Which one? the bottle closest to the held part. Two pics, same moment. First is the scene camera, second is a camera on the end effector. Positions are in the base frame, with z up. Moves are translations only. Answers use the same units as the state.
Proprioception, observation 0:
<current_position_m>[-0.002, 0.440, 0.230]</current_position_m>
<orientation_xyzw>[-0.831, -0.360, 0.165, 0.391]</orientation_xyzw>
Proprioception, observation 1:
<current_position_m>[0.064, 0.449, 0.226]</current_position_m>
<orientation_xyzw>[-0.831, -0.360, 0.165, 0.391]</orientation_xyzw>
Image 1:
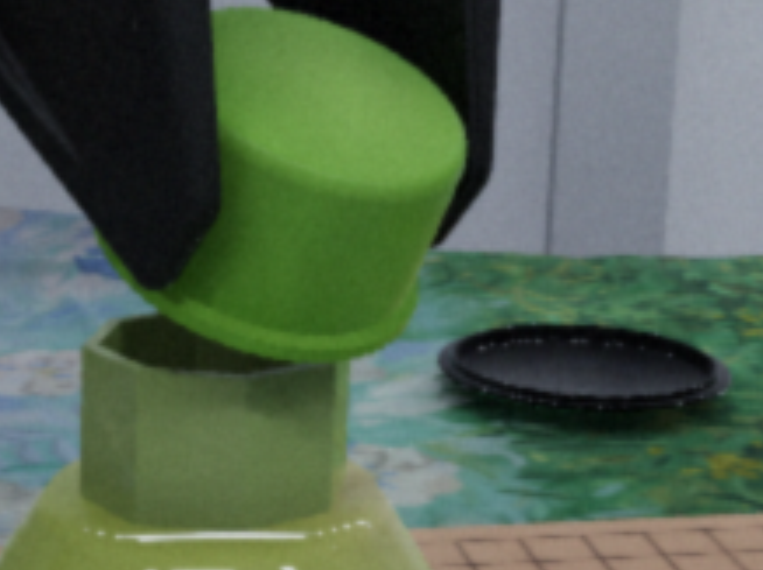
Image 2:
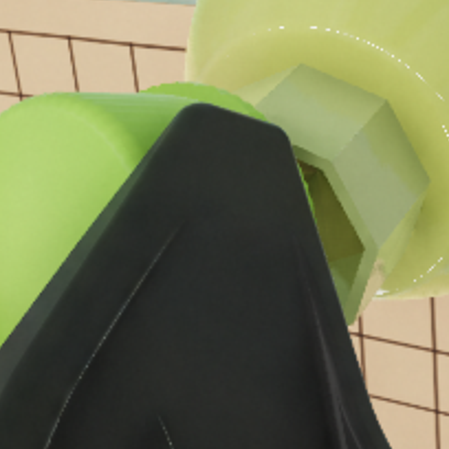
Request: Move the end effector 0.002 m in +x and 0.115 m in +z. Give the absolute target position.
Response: [0.066, 0.449, 0.341]
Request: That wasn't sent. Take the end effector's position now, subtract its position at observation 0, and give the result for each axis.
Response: [0.066, 0.009, -0.004]
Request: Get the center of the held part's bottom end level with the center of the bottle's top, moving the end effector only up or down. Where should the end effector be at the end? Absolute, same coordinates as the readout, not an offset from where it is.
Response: [0.064, 0.449, 0.216]
